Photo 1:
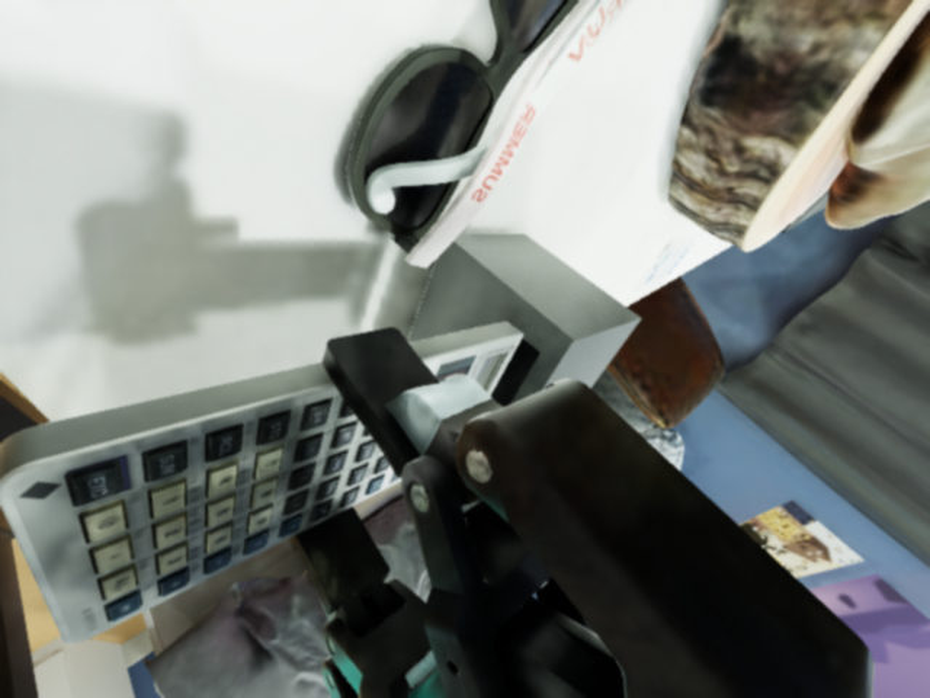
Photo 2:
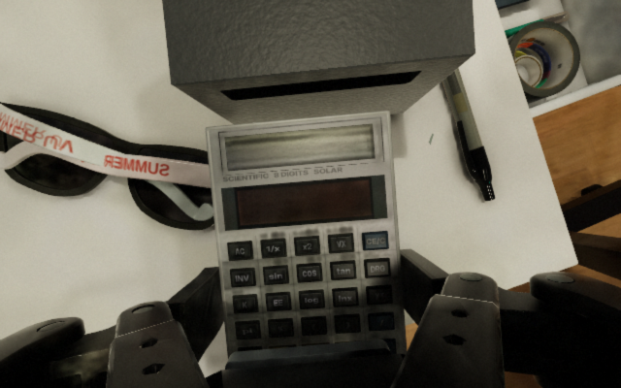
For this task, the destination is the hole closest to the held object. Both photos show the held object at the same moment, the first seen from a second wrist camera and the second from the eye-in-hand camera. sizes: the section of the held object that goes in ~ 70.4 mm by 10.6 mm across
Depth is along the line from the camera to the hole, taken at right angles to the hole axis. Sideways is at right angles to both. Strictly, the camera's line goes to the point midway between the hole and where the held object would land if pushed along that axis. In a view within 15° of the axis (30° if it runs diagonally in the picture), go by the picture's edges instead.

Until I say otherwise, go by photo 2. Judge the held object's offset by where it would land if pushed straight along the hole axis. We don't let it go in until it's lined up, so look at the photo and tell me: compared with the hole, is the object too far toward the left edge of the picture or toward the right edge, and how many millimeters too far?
Toward the left edge, 9.7 mm
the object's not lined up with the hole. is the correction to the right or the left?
to the right
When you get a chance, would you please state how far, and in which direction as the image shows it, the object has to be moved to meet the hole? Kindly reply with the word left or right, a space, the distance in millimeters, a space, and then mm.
right 9.7 mm
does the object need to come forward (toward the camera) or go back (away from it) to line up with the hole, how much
forward, 3.0 mm
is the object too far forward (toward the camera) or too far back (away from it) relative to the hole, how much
too far back, 3.0 mm
